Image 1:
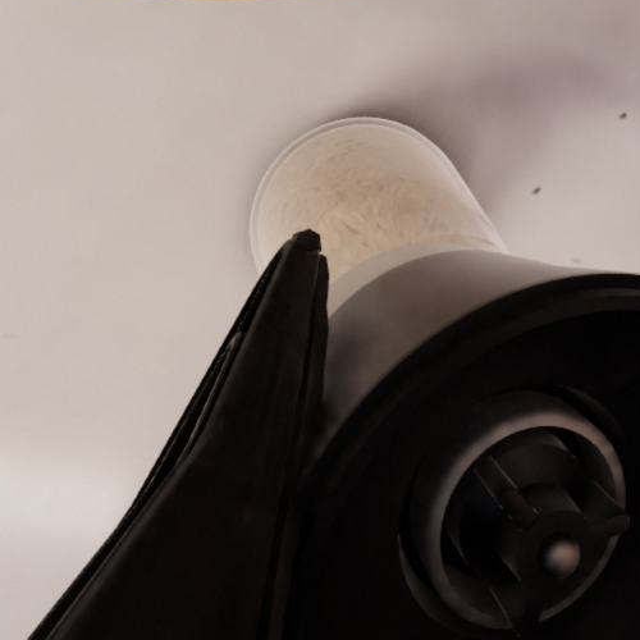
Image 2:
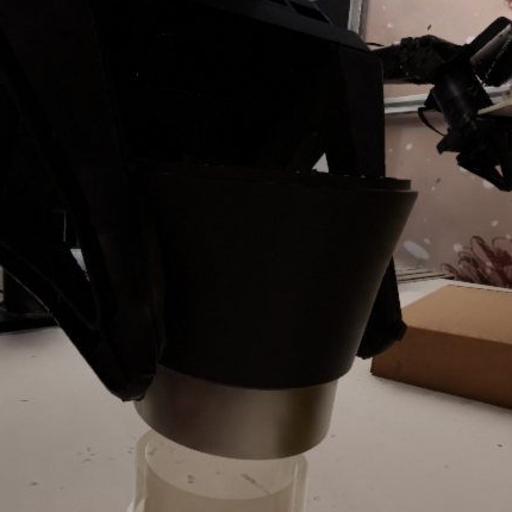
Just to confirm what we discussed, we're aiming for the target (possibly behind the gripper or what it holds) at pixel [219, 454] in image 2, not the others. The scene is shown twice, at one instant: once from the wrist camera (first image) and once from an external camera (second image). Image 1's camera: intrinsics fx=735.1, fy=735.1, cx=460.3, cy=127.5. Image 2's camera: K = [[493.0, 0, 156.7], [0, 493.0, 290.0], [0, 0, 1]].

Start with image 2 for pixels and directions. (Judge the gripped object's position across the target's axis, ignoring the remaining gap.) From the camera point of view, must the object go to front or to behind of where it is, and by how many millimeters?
To front, 6.7 mm
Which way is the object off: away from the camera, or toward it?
away
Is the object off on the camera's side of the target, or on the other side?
the other side
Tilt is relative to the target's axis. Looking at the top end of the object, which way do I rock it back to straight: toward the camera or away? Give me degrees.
Away from the camera, 4.1°
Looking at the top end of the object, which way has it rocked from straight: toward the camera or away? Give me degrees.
Toward the camera, 4.1°
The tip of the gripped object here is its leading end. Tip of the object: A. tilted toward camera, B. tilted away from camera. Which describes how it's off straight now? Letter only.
B
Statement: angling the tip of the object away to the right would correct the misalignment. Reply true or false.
true
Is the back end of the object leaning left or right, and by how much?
Right, 2.9°
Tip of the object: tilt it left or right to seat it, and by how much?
Right by 2.9°
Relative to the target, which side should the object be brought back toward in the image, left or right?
Left
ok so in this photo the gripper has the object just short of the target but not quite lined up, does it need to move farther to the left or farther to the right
farther to the left
